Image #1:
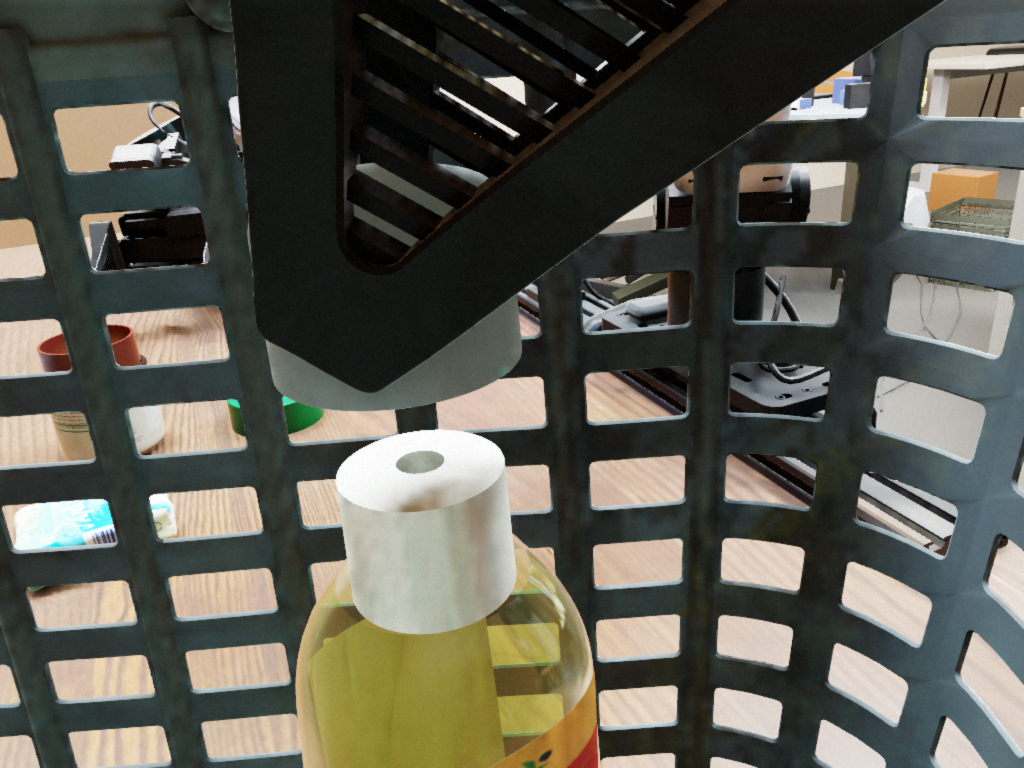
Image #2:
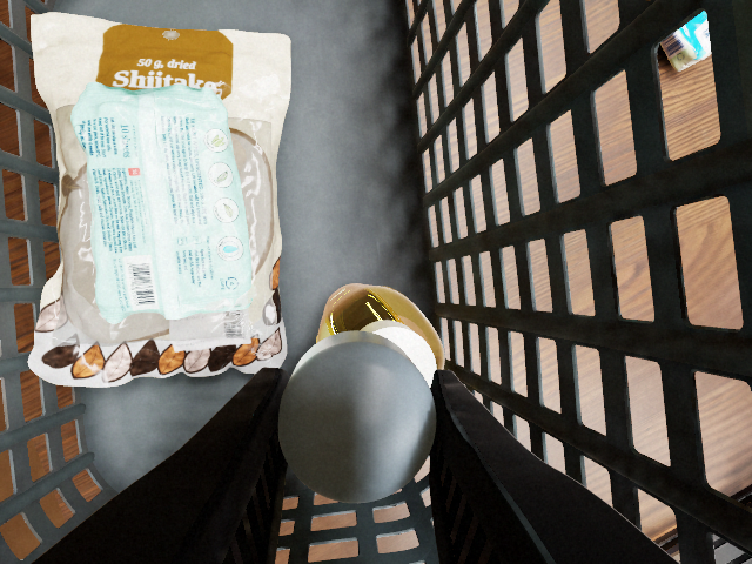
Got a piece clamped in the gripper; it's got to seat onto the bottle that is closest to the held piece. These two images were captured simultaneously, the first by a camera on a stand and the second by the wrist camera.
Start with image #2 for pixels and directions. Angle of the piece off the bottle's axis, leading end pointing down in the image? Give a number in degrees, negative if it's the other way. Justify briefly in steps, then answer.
Leading end at (355,397)
20 mm back along its center line: (358,421)
If it were straight, that would be at (357,422)
The difference has a component of 0.6 px up in the image
At about 4.85 px/mm, that's 0.6 / 4.85 = 0.1 mm
Its back end leans asin(0.1 / 20) = 0° that way
Answer: 0

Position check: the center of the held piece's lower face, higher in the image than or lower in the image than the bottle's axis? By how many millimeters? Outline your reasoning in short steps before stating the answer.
Leading end at (355,397), bottle at (393,371)
Gap along the axis ≈ 22.9 mm
Pushed straight on, it lands at (353,377)
Its miss has a component of 5.6 px down in the image
Scale that way ≈ 3.21 px/mm
Offset = 5.6 / 3.21 = 1.7 mm
Answer: 1.7 mm lower
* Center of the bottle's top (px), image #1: (420,462)
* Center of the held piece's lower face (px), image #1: (399,359)
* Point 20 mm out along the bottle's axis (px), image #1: (405,348)
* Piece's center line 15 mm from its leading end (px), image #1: (385,253)
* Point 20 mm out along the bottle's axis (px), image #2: (402,386)
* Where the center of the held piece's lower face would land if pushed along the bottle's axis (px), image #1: (418,502)

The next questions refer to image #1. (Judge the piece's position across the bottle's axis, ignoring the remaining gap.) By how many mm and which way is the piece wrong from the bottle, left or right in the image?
1.1 mm left

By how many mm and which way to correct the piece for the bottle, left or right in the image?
1.1 mm right
